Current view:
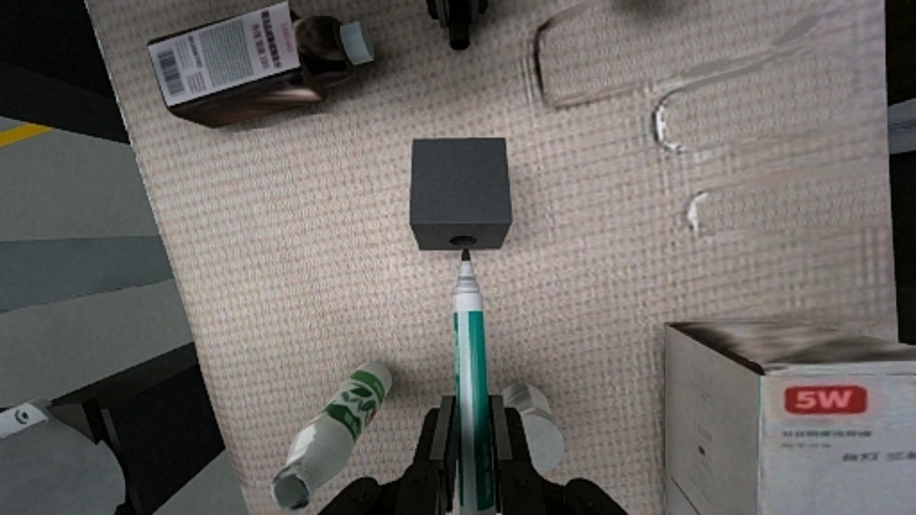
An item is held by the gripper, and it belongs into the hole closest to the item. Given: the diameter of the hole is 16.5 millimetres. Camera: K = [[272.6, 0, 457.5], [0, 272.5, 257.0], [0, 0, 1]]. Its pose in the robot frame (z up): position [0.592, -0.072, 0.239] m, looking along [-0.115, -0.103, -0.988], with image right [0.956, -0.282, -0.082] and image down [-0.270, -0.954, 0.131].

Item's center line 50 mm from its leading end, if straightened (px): [468, 340]
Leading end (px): [465, 248]
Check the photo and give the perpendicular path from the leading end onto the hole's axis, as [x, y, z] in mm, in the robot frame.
[-2.2, -2.4, -6.0]
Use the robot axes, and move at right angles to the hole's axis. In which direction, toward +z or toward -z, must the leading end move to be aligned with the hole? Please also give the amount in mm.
Hard to tell from this view: somewhere between 12.0 mm -z and 1.0 mm +z. I'd look again from closer, or from another side.
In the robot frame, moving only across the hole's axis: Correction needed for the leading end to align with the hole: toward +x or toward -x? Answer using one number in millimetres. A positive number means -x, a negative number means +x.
2.2
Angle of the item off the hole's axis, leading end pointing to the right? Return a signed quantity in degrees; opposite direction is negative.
-1
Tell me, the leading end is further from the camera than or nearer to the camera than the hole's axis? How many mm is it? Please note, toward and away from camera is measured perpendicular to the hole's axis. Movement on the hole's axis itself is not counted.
Hard to tell from this view: probably between 17.0 mm nearer and 5.0 mm nearer. I'd look again from closer, or from another side.
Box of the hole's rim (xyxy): [449, 235, 477, 245]
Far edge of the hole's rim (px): [463, 245]
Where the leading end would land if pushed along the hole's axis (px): [465, 236]
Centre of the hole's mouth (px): [463, 241]
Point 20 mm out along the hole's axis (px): [464, 273]
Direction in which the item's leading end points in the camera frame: [-0.04, -0.96, 0.29]
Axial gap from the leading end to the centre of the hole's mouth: 7.1 mm
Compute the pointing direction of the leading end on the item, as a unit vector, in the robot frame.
[0.19, 0.89, -0.41]
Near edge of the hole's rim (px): [463, 235]
